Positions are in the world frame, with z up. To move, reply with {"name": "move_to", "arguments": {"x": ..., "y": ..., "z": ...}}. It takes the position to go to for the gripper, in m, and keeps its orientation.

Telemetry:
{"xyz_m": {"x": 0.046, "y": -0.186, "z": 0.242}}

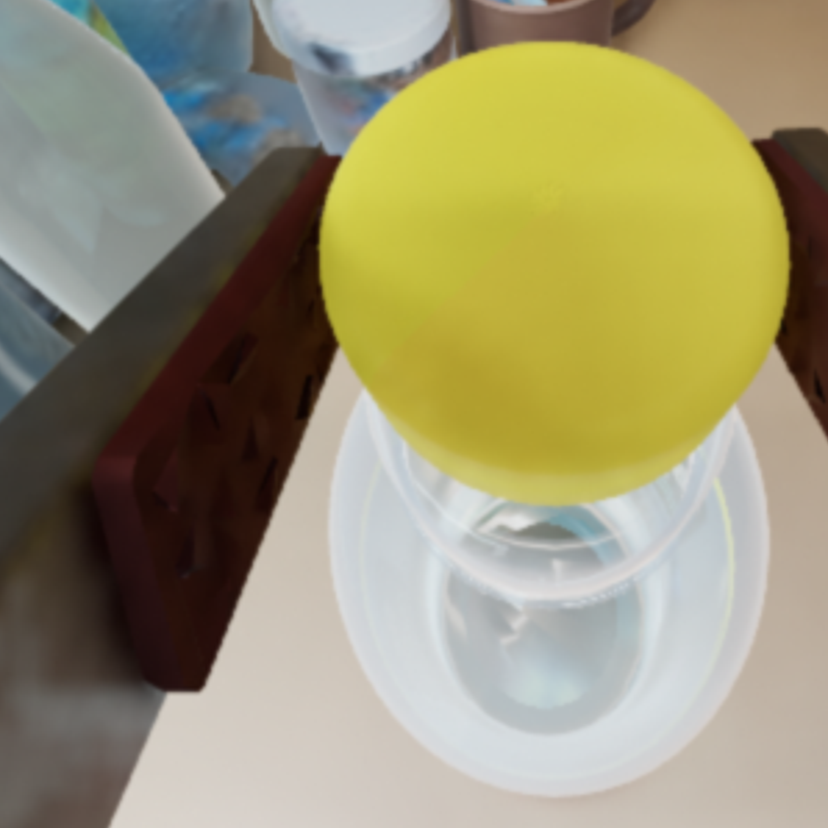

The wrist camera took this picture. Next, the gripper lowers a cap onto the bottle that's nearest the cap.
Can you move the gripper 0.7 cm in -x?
{"name": "move_to", "arguments": {"x": 0.039, "y": -0.186, "z": 0.242}}
